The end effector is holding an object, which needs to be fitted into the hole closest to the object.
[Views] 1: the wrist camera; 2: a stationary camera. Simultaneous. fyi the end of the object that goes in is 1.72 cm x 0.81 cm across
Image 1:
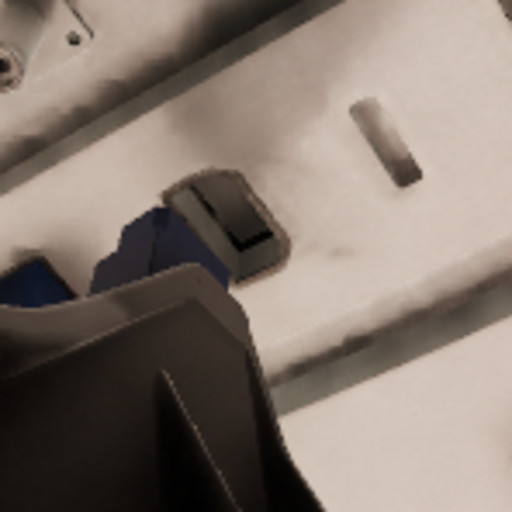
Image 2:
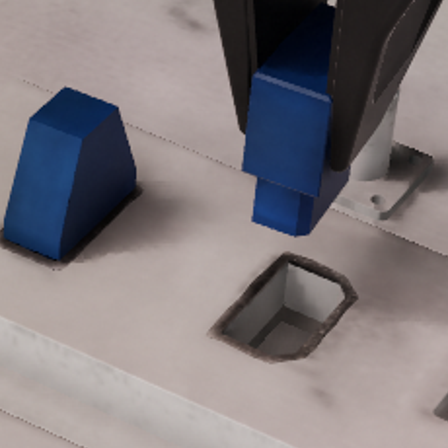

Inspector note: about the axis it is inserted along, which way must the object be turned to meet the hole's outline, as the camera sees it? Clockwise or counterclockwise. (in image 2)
clockwise
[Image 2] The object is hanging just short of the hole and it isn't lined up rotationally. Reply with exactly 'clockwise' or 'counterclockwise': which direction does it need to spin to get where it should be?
clockwise
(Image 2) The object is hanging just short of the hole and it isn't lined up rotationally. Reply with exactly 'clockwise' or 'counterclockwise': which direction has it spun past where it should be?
counterclockwise
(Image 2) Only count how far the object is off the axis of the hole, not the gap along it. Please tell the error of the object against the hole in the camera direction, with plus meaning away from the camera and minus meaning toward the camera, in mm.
+8 mm
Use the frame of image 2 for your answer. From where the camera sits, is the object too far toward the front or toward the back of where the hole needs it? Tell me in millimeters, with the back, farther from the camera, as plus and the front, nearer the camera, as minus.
+8 mm
